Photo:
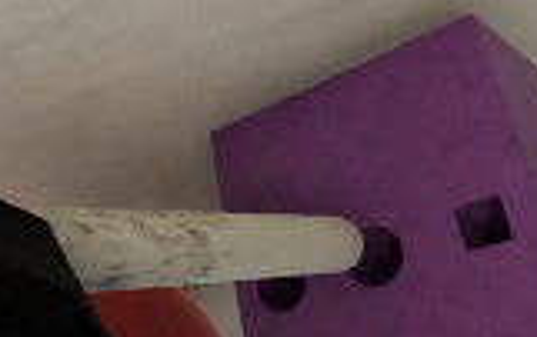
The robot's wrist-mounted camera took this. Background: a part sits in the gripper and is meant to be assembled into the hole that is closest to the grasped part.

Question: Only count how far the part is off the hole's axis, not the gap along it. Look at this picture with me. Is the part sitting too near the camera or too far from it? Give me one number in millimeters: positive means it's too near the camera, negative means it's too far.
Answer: -4 mm
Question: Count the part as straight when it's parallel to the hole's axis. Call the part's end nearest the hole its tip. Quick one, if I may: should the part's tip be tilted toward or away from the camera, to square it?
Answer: Toward
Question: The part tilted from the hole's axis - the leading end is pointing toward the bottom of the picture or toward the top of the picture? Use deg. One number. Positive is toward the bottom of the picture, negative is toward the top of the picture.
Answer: -8.7
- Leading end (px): (339, 244)
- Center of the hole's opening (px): (373, 256)
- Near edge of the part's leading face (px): (364, 252)
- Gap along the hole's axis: 0.011 m
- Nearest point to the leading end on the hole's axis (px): (351, 248)
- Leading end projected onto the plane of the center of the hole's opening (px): (361, 251)
